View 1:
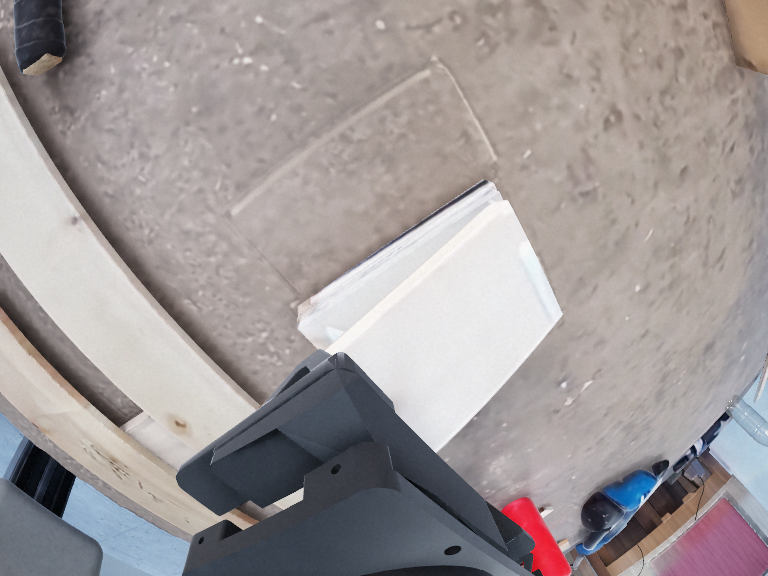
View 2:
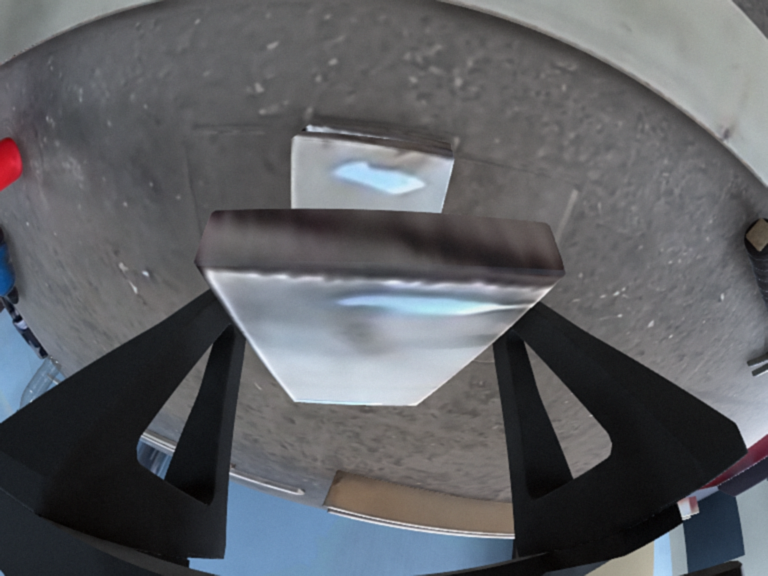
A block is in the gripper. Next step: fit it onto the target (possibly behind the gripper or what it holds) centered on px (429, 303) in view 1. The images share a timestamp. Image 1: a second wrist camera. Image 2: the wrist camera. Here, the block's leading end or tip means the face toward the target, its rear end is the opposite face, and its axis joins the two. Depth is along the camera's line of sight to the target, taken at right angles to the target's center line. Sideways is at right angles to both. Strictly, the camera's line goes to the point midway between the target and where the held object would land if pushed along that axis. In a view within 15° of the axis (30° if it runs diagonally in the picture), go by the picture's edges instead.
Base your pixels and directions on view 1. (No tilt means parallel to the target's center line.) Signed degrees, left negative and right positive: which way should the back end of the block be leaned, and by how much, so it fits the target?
-18°
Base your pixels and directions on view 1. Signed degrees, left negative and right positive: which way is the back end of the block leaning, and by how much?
+18°
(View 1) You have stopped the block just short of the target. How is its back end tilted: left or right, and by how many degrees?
Right, 18°
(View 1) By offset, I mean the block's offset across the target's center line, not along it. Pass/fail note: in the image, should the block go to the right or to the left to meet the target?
To the right
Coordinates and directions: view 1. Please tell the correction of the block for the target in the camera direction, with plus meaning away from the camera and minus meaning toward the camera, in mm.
+15.1 mm
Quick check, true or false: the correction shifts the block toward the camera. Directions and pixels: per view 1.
False
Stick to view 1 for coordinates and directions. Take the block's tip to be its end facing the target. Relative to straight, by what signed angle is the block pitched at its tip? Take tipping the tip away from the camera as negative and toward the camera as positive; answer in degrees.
-12°
